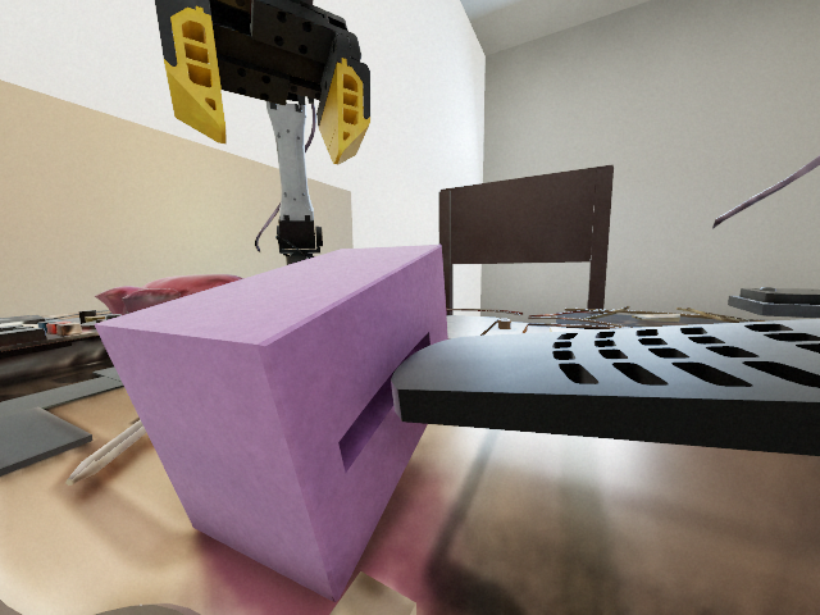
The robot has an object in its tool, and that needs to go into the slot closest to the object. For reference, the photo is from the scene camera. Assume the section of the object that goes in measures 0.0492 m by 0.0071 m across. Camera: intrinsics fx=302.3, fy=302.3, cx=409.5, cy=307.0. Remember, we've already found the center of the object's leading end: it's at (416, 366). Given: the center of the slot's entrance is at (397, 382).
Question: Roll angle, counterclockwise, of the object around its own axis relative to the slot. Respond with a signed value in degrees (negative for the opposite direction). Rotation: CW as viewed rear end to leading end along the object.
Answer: -13.5
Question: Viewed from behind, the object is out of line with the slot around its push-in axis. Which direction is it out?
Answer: Clockwise
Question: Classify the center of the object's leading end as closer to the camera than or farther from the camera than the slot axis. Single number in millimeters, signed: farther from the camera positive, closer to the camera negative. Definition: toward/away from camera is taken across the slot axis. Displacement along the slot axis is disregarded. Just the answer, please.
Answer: 3.2
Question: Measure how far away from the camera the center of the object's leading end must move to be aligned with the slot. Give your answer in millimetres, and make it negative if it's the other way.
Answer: -3.2
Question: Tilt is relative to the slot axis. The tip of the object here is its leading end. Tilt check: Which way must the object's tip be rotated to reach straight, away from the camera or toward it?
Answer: The tip must be rotated 3.6° toward the camera.
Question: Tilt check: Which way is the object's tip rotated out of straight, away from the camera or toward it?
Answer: The tip is rotated 3.6° away from the camera.
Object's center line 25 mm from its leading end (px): (512, 365)
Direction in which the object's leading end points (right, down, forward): [-0.90, 0.09, 0.43]
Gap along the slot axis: 3.2 mm
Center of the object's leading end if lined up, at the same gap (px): (409, 384)
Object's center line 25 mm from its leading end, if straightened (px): (512, 378)
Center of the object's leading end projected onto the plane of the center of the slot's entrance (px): (405, 364)
